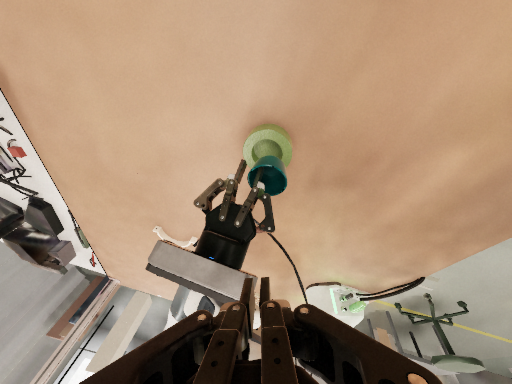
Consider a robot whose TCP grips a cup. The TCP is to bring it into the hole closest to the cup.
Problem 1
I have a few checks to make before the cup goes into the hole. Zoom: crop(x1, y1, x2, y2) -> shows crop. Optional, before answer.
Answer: crop(210, 110, 310, 210)
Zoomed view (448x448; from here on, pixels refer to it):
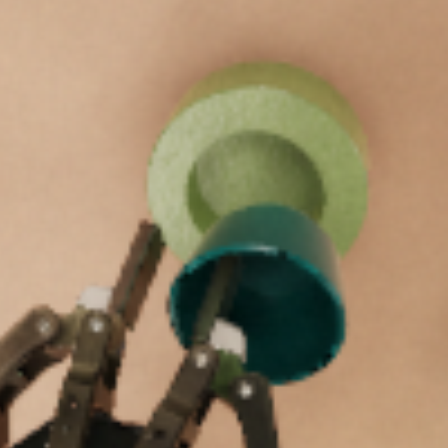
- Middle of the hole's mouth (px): (254, 198)
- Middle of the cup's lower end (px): (272, 250)
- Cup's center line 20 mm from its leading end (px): (265, 280)
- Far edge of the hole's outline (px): (241, 257)
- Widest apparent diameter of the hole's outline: 141 px
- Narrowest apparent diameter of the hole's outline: 127 px
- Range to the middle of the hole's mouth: 35.3 cm
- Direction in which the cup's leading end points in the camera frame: [0.20, -0.67, 0.71]
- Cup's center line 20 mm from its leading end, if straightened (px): (267, 277)
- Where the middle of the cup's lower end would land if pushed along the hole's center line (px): (281, 210)
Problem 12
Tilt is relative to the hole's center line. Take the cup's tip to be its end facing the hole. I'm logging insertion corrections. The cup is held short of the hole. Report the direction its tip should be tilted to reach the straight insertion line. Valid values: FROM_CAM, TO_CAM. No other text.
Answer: FROM_CAM
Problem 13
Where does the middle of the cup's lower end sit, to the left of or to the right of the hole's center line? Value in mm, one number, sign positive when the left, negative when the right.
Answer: -12.4
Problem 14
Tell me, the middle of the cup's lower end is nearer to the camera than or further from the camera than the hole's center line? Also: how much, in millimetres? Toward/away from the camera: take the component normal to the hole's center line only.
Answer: 2.8 mm further
